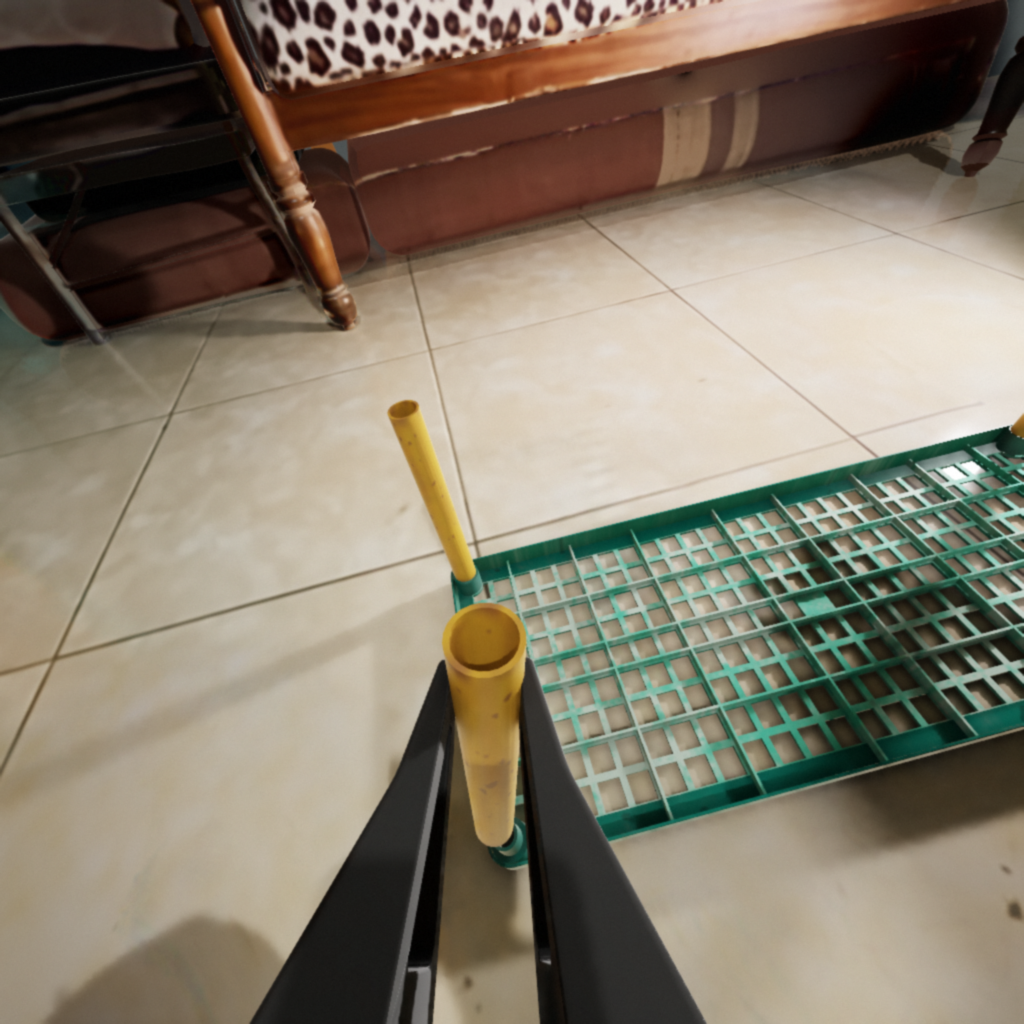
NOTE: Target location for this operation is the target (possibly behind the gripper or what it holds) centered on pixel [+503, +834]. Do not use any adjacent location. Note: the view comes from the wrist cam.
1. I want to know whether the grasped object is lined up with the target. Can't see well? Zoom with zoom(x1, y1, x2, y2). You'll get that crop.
zoom(430, 780, 530, 880)
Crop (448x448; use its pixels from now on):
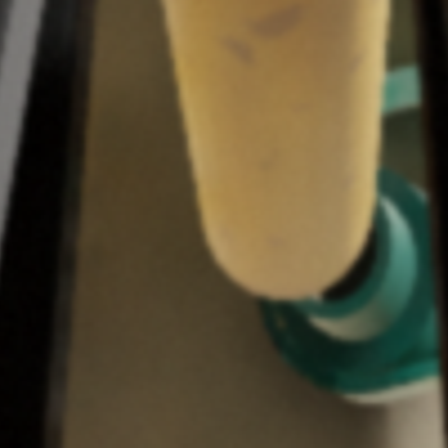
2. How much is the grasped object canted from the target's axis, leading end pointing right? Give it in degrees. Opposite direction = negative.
-9
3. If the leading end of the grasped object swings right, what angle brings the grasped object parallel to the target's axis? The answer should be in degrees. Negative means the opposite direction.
+9
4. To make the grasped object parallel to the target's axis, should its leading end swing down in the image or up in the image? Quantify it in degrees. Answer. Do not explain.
up, 5°
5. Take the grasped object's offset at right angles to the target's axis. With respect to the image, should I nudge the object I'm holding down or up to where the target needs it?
down
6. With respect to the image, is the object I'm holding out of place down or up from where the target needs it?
up
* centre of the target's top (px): [330, 243]
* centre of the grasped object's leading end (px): [287, 194]
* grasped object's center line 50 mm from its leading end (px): [281, 67]
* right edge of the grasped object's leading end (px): [374, 195]
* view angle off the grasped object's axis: 12°
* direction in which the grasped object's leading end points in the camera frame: [-0.01, 0.72, 0.69]
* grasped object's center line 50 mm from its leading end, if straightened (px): [200, 117]
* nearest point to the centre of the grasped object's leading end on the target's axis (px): [282, 202]
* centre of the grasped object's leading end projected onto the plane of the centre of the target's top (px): [335, 236]
